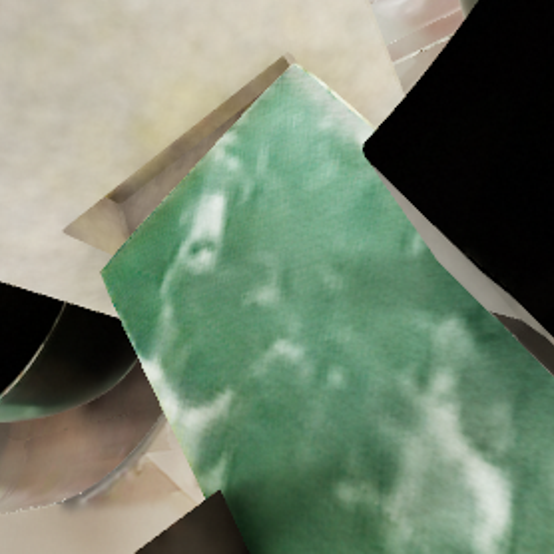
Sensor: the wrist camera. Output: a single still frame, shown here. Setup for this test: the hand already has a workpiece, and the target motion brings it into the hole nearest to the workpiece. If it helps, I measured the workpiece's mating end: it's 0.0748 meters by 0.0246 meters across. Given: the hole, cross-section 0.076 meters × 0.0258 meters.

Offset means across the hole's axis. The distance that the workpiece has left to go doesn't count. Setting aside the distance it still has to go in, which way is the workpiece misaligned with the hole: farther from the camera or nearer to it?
Farther
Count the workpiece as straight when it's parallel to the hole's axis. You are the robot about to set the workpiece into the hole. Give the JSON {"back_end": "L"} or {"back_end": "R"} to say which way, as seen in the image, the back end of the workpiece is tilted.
{"back_end": "R"}
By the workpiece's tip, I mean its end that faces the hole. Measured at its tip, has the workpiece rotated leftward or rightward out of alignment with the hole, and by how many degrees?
Leftward, 9°
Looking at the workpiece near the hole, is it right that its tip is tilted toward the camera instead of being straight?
Yes
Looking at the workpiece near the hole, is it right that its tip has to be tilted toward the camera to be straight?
No
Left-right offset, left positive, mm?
-2.5 mm
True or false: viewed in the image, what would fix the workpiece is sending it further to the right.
False
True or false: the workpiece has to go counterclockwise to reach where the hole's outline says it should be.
False.
